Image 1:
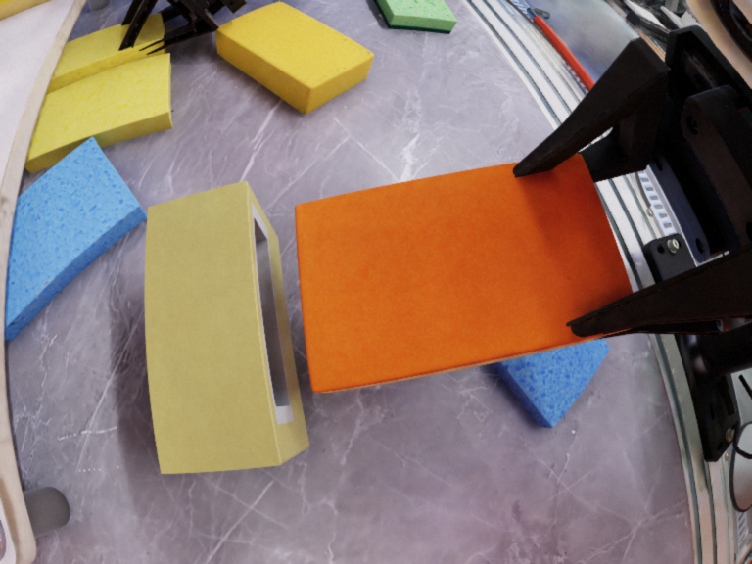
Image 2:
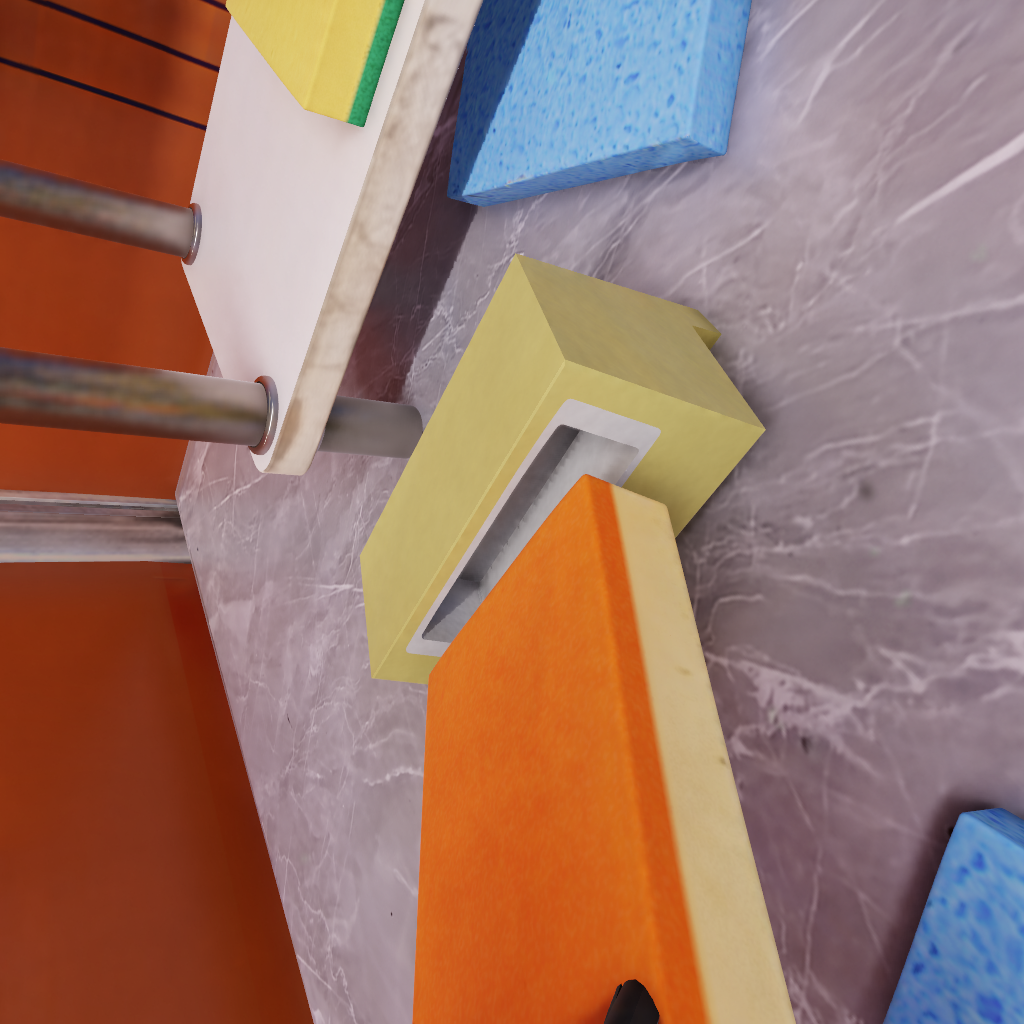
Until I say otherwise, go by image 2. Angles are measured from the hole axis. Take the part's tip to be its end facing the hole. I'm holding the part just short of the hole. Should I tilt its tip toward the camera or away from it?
Toward the camera.
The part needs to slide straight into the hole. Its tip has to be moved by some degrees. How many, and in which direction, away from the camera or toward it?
3 degrees, toward the camera.
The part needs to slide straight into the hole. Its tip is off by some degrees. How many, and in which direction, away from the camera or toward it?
3 degrees, away from the camera.
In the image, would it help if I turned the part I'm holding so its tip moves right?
No
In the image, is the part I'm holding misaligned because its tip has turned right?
Yes
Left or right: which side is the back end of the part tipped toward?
Left
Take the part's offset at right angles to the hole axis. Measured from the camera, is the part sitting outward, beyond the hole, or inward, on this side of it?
Inward
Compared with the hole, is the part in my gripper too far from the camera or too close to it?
It's too close to the camera.
